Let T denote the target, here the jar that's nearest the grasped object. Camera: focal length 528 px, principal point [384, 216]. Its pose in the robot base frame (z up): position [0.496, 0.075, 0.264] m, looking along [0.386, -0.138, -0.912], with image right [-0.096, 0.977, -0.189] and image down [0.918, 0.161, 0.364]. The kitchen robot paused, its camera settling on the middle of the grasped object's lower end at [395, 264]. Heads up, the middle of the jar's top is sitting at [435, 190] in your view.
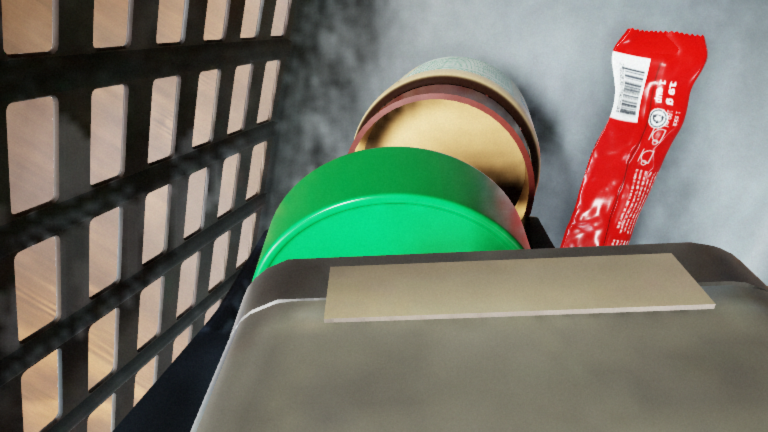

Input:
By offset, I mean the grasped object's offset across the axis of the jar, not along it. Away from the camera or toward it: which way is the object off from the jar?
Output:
away

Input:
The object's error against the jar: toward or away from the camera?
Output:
Away

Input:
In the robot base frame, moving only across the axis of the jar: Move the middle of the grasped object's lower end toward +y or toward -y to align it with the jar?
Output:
+y

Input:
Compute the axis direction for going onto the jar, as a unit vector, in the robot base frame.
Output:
[0.00, 0.00, -1.00]

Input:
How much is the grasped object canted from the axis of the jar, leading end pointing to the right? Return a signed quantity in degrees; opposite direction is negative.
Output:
-12.1

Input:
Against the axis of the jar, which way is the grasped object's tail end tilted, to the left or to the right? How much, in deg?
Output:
Right, 12.1°

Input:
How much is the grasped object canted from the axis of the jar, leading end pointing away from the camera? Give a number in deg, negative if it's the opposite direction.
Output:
-7.1

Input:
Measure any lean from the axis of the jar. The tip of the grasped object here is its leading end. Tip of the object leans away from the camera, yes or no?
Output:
No

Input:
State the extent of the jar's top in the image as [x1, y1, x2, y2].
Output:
[342, 94, 533, 274]

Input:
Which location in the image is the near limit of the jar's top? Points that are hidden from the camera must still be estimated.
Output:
[468, 97]

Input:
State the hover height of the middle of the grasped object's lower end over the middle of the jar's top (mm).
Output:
35.8 mm

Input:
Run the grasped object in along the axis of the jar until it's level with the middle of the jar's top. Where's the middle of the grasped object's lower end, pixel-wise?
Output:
[414, 214]
